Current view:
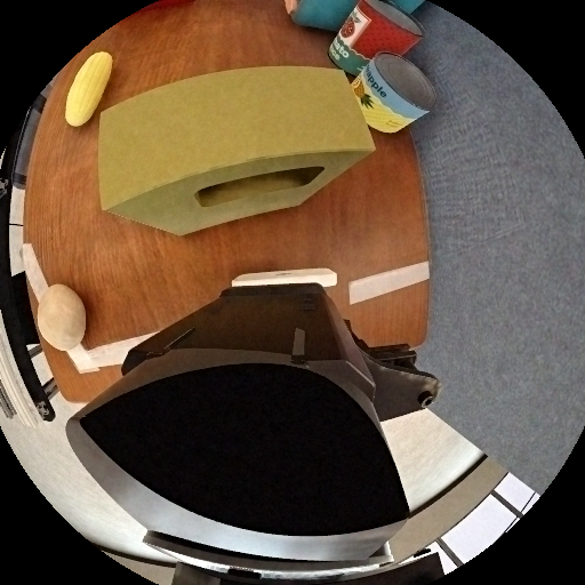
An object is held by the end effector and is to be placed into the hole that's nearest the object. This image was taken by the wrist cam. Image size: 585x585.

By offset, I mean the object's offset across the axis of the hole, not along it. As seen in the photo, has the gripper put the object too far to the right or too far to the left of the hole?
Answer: It has put it too far to the right.
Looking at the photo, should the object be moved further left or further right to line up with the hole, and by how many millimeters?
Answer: Further left, 1.0 mm
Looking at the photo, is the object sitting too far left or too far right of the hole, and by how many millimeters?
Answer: Too far right, 1.0 mm
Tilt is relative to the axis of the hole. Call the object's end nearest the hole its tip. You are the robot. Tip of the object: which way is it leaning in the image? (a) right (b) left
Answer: a
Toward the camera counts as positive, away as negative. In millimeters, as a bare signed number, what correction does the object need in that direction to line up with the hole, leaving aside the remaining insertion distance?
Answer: 20.3
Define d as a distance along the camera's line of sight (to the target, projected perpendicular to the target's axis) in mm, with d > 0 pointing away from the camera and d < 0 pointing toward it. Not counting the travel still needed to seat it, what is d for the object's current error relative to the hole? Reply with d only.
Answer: 20.3
